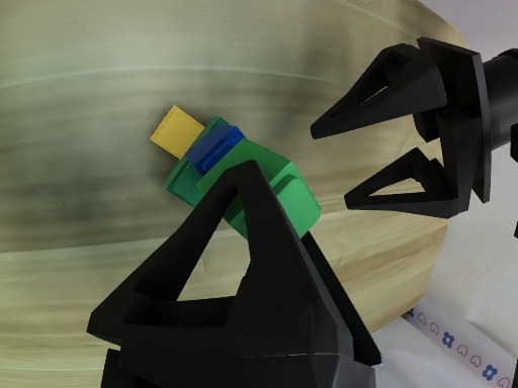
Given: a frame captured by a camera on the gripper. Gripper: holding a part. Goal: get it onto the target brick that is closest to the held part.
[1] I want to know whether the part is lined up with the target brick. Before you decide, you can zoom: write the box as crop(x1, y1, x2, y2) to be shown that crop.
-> crop(140, 80, 280, 220)
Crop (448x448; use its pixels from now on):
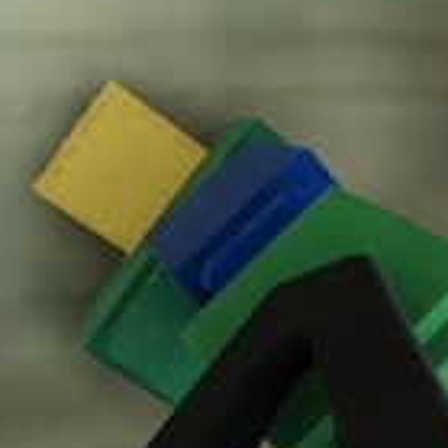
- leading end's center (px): (313, 321)
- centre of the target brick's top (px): (307, 280)
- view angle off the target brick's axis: 22 degrees
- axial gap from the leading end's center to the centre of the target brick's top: 11.3 mm
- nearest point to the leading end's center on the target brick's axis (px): (330, 295)

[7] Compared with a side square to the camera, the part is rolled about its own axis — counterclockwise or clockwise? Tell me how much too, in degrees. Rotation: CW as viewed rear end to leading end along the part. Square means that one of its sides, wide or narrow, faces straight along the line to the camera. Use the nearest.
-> clockwise, 7 degrees

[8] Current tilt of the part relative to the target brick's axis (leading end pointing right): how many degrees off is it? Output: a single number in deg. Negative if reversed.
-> -7

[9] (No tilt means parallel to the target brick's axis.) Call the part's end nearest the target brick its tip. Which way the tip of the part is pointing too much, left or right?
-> It points too much to the left.

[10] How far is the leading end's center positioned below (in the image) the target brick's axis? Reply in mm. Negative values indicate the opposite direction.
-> 4.0

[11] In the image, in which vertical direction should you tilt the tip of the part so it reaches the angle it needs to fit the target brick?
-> Down

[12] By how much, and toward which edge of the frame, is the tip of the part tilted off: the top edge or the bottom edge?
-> 7° toward the top edge

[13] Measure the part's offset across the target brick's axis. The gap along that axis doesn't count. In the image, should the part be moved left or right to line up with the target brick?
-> Right

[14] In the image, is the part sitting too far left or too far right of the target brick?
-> Left
